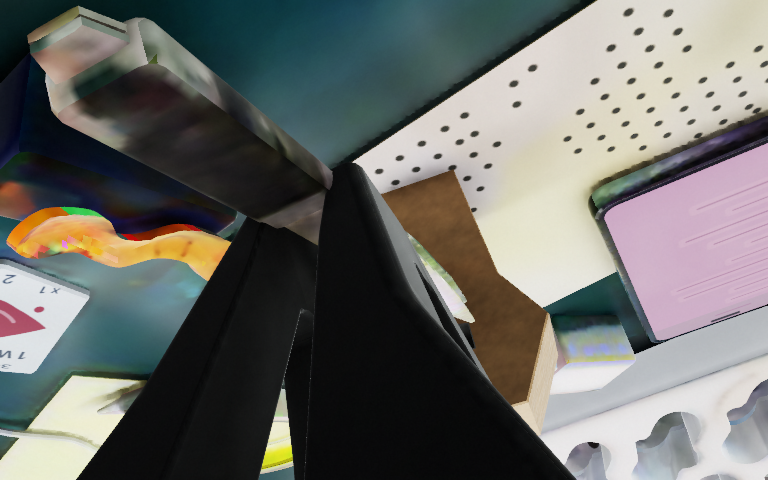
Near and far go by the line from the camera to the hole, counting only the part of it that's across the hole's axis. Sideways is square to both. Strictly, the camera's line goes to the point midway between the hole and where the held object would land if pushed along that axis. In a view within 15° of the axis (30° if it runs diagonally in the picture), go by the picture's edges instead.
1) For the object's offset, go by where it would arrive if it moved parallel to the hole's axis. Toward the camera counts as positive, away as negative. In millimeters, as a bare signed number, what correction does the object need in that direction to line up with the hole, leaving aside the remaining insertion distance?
1.9
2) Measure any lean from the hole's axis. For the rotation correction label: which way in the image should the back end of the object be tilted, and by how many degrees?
Right, 7°
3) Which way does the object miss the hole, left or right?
right
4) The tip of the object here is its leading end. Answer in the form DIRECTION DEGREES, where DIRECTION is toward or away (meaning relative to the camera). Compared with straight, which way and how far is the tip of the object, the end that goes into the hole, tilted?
away 14
